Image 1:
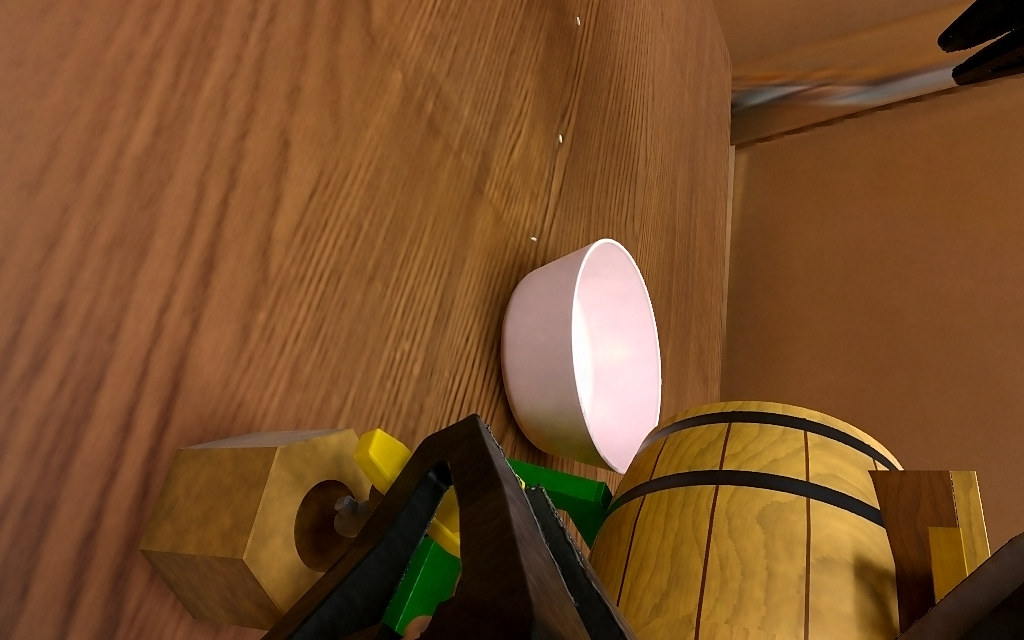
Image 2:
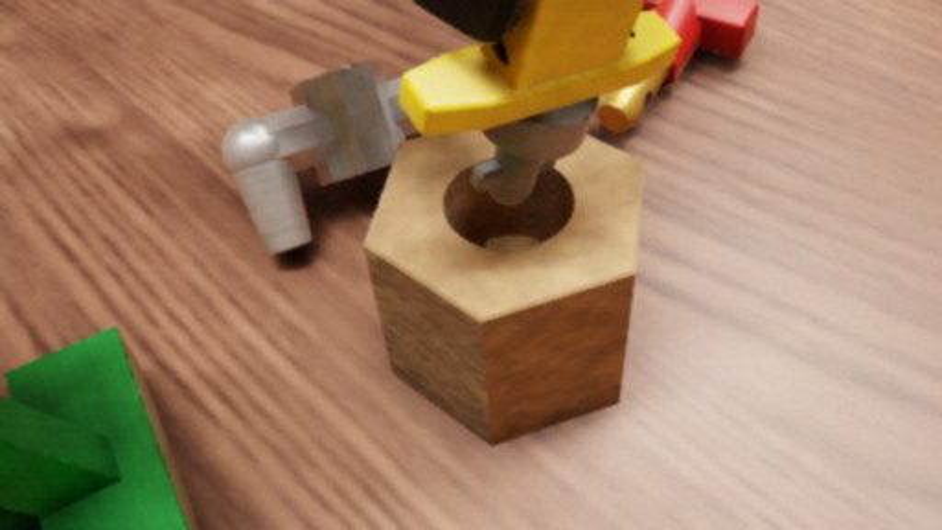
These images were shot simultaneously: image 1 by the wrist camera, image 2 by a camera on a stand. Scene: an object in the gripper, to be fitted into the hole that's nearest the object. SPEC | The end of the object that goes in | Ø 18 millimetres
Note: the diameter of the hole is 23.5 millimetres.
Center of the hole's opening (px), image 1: [328, 525]
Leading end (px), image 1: [341, 524]
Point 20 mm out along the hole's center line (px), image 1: [387, 528]
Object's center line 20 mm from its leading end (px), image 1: [398, 506]
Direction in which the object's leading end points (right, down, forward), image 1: [-0.83, 0.35, 0.44]
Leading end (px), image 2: [506, 193]
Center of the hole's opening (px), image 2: [508, 200]
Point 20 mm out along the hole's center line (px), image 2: [504, 112]
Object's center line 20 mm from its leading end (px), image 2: [533, 110]
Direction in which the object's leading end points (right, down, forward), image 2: [-0.18, 0.58, 0.79]
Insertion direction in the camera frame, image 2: [0.06, 0.65, 0.76]
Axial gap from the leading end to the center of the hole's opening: 3.2 mm
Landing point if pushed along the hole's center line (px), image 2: [506, 206]
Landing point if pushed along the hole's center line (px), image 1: [332, 523]
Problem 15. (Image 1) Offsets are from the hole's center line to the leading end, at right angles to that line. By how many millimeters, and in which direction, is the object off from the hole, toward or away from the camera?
1.5 mm away from the camera
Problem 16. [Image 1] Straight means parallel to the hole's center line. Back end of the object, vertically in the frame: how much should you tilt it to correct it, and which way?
14°, down
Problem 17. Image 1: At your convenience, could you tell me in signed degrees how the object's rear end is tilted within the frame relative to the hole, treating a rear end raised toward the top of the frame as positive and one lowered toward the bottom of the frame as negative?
+14°
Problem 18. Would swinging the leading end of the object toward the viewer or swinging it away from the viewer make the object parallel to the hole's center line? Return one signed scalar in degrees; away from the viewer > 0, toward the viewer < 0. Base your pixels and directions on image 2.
-5
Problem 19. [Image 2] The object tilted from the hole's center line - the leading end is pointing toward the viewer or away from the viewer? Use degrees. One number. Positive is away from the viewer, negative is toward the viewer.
+5
